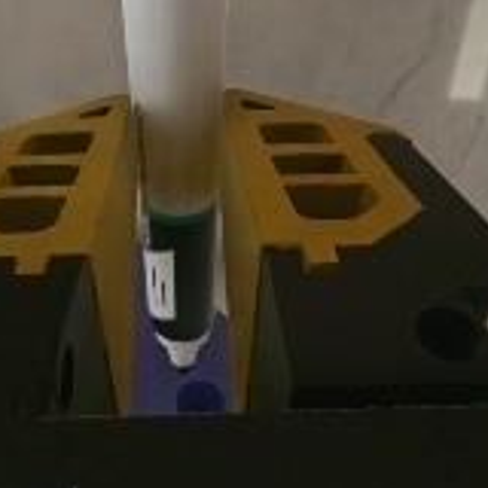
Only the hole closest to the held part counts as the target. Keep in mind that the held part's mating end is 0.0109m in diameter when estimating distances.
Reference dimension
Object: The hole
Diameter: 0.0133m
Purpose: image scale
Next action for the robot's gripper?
Tilt the held part's rear end 8° away from the camera, pivoting on its leading end. Move the held part 5 mm right and 3 mm toward the camera. Then slide it straight in.
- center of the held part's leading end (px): (183, 371)
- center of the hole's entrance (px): (200, 402)
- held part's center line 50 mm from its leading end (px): (180, 250)
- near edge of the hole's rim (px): (200, 424)
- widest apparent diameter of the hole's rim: 50 px
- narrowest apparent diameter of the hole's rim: 43 px
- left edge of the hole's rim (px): (175, 401)
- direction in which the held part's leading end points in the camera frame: [0.02, 0.72, 0.69]
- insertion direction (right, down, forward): [0.00, 0.81, 0.59]
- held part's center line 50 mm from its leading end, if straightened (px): (183, 227)
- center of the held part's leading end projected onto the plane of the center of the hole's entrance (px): (183, 390)
